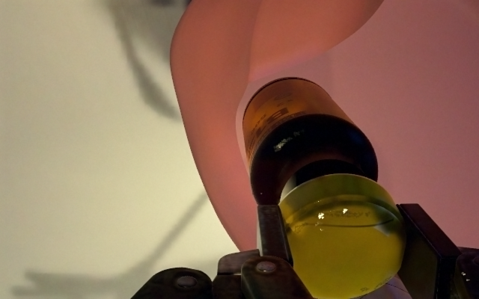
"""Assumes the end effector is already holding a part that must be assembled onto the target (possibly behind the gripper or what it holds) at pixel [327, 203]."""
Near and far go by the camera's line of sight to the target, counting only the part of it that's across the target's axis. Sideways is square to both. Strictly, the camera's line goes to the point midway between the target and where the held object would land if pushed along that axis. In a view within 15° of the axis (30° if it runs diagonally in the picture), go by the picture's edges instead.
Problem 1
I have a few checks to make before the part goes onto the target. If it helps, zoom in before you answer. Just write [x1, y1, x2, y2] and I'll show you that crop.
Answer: [230, 119, 410, 299]
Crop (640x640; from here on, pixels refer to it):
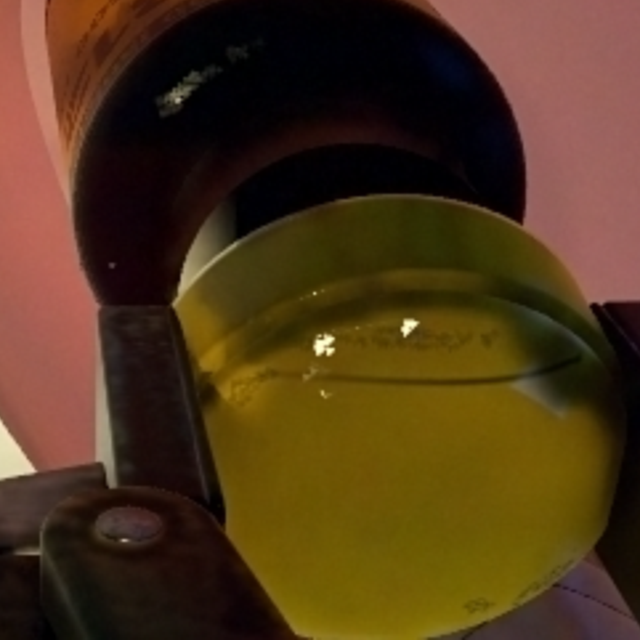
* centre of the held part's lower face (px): [368, 374]
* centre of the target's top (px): [345, 302]
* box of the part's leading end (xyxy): [147, 194, 592, 532]
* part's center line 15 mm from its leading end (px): [402, 494]
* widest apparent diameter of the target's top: 342 px
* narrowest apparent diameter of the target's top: 306 px
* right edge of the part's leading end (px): [585, 298]
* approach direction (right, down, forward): [-0.03, -0.31, 0.95]
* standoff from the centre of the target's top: 9.2 mm
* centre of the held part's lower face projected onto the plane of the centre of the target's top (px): [348, 330]
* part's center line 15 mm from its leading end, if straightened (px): [404, 454]
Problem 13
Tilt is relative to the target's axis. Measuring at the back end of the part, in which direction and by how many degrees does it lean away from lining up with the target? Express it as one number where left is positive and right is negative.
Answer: +6°
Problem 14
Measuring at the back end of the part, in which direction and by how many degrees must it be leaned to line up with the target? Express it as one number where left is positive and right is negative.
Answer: -6°
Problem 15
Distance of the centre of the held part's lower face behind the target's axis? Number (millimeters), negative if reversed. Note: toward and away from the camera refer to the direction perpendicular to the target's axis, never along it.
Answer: 2.9
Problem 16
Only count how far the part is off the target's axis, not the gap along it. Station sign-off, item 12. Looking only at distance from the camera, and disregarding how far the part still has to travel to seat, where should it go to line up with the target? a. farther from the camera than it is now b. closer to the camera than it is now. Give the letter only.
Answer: b
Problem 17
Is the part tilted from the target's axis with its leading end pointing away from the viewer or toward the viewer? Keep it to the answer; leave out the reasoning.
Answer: toward
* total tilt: 16 degrees
